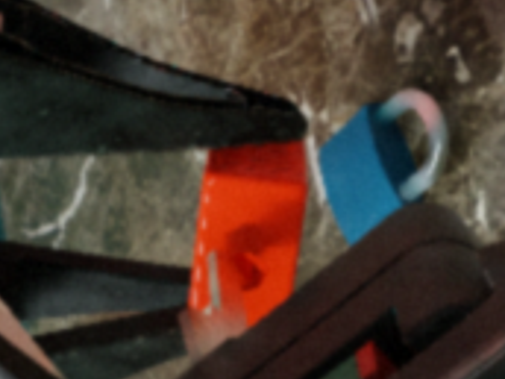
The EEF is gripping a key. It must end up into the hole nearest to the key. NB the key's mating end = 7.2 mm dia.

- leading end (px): [222, 258]
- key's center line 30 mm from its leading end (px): [231, 332]
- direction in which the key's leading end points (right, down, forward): [-0.04, -0.25, 0.97]
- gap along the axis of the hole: 2.3 mm
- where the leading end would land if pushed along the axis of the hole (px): [223, 253]
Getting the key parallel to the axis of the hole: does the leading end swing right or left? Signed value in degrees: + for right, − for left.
5.4
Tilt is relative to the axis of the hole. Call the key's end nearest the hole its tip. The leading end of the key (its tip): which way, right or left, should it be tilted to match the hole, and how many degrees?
Right, 5.4°
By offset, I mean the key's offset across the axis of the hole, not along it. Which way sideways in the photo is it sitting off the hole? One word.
left
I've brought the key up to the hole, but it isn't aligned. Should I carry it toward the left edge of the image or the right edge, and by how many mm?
The right edge, 4.4 mm
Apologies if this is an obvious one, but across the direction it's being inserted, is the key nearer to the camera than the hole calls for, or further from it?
nearer
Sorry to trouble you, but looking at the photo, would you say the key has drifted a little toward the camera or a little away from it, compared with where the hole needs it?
toward
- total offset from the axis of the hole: 5.6 mm
